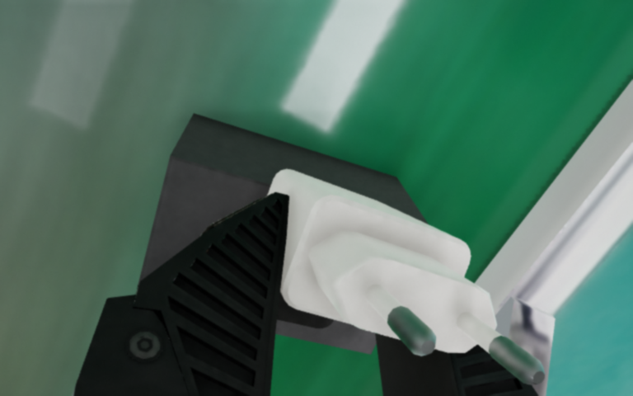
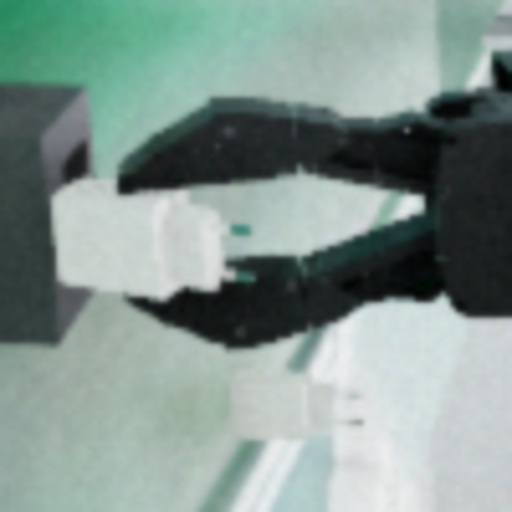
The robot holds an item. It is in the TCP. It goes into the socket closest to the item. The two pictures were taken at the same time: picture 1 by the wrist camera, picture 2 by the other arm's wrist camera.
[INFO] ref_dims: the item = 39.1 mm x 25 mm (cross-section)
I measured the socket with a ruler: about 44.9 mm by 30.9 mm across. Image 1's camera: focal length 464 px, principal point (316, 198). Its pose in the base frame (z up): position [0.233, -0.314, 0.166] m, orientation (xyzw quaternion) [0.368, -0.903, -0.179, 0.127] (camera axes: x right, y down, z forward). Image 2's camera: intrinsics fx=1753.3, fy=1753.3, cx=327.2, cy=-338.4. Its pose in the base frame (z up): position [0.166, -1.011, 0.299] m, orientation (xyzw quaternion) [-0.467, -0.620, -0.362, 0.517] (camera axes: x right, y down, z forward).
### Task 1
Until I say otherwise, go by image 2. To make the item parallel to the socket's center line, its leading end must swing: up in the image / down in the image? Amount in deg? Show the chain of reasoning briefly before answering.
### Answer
Leading end at (71, 229)
50 mm back along its center line: (170, 243)
If it were straight, that would be at (186, 233)
The difference has a component of 10.1 px down in the image
At about 2.57 px/mm, that's 10.1 / 2.57 = 3.9 mm
Its back end leans asin(3.9 / 50) = 4° that way, so its leading end points up in the image
=> 4° down

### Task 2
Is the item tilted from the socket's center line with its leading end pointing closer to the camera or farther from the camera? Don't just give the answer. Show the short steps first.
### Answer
If it were straight, the item would be seen about 70° from end-on
It's seen about 54° from end-on
Its back end leans 70 - 54 = 16° closer to the camera, so its leading end points farther from the camera
=> Farther

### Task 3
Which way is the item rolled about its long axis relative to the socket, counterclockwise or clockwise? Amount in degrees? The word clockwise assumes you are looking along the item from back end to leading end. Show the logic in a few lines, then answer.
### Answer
Across its leading end, its midline runs from (67, 184) to (75, 275)
Matched to the socket, that would run from (65, 185) to (77, 273)
So it's rolled about 4° clockwise
=> 4° clockwise

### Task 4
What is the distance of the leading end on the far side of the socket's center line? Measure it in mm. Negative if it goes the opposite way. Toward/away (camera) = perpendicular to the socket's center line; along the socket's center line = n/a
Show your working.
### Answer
Image 2: leading end at (71, 229), socket at (78, 198)
Image 1: leading end at (321, 221), socket at (286, 285)
Let g be the gap along the axis, d the offset away from image 2's camera, and s the offset downward in image 2
s ≈ 13.0 mm
In image 2 it looks -2.0 mm out along the axis: 0.94 g + 0.34 d = -2.0
In image 1 it looks 12.4 mm across the axis (right is positive): -0.73 d - 0.68 s = 12.4
Solving: g = 8.4 mm, d = -29.1 mm
=> -29.1

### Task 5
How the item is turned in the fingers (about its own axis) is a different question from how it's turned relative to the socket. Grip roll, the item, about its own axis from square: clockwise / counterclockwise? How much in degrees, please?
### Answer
2° counterclockwise
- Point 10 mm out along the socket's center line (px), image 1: (287, 302)
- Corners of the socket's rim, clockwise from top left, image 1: (237, 233), (359, 265), (329, 331), (213, 305)
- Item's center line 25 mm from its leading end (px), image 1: (344, 241)
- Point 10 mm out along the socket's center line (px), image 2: (100, 198)
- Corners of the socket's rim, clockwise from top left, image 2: (86, 135), (94, 230), (70, 263), (62, 164)
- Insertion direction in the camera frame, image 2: [-0.98, 0.03, 0.20]
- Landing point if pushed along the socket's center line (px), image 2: (53, 229)
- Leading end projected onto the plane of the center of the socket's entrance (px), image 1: (318, 210)

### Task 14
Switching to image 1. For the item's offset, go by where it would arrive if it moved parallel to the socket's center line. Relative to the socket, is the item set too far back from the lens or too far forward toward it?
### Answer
Too far forward toward the lens, 28.2 mm.

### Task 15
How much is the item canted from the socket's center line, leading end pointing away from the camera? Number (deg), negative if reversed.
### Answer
14

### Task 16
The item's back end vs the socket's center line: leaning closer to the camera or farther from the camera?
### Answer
Closer
